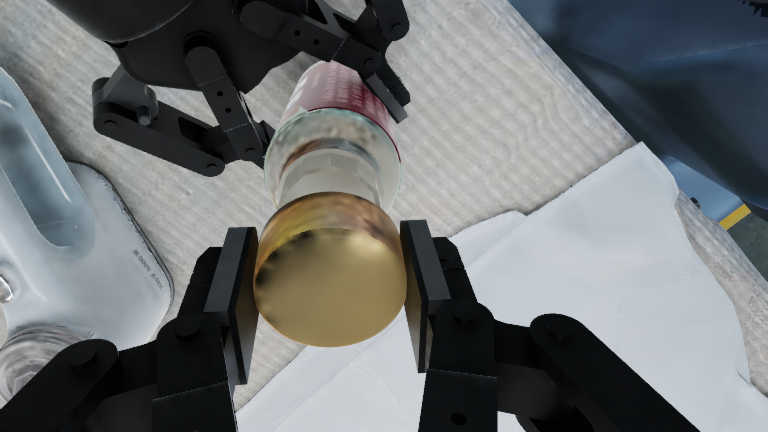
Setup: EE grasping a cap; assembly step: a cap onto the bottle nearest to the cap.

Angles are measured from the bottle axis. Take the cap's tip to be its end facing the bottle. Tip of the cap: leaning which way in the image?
Left

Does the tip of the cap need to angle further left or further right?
Further right

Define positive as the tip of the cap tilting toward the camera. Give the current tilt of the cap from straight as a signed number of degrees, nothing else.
8

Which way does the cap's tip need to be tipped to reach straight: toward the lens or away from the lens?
Away from the lens, by 8°.

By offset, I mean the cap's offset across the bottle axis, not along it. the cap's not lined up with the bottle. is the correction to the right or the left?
to the left

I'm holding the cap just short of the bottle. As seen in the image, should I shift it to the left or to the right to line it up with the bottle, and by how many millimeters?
To the left, 1.0 mm

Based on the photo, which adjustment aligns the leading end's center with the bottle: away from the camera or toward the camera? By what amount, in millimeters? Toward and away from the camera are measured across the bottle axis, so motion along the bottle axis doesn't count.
0.3 mm away

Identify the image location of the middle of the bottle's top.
(329, 215)

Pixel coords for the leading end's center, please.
(330, 252)

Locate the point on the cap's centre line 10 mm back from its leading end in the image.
(331, 273)

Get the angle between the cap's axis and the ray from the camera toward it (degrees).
36

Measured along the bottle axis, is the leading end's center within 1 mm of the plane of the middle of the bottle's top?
no

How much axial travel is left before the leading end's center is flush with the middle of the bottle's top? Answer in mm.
26.0 mm

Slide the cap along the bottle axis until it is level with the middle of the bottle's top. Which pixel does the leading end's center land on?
(332, 214)

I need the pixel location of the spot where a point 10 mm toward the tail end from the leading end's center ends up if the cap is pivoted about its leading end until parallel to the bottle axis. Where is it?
(329, 269)
